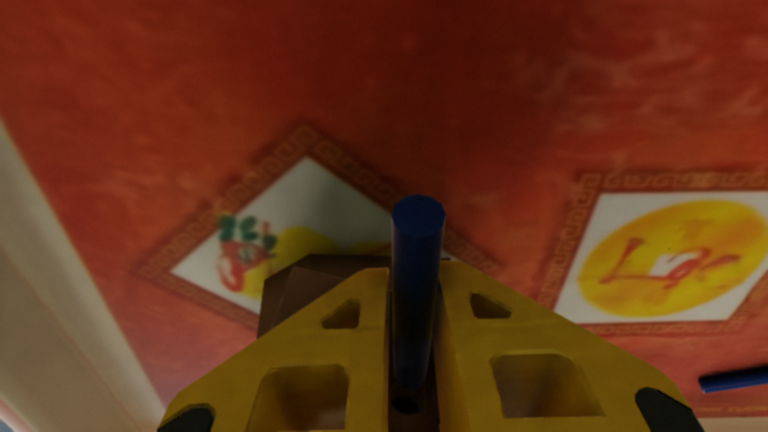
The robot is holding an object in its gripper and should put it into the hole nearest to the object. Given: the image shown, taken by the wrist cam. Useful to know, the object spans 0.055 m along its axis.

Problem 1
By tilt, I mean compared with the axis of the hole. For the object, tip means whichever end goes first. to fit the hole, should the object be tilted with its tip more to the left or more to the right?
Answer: left

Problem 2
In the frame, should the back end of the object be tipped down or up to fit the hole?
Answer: down

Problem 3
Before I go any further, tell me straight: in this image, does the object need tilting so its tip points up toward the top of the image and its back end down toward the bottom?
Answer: Yes

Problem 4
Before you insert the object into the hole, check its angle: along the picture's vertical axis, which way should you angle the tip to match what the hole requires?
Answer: Up

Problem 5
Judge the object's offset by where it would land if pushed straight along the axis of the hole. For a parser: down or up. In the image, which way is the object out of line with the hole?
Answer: up
